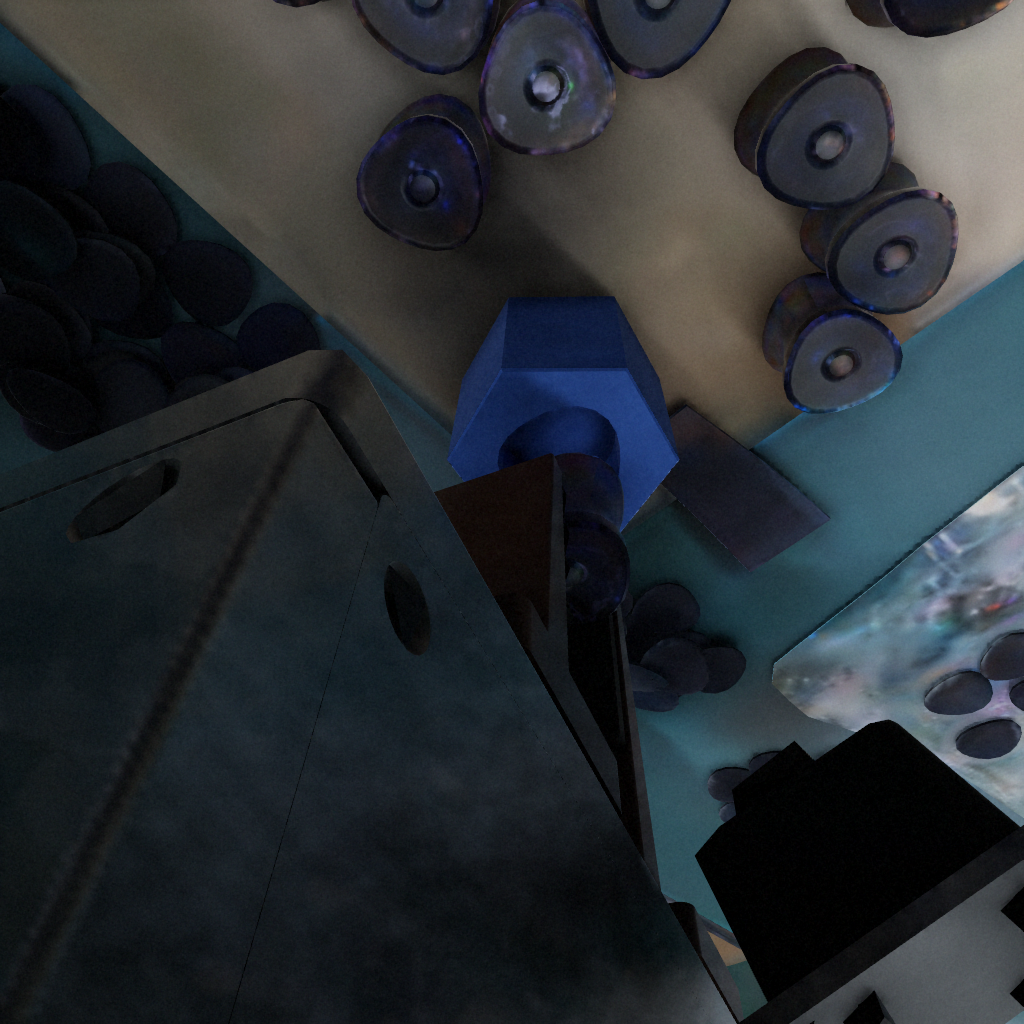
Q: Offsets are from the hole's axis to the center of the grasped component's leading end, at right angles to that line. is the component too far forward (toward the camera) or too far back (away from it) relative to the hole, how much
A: too far back, 2.0 mm
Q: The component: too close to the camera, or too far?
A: Too far
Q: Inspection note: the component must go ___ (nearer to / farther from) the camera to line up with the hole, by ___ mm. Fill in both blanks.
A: Nearer to, 2.0 mm
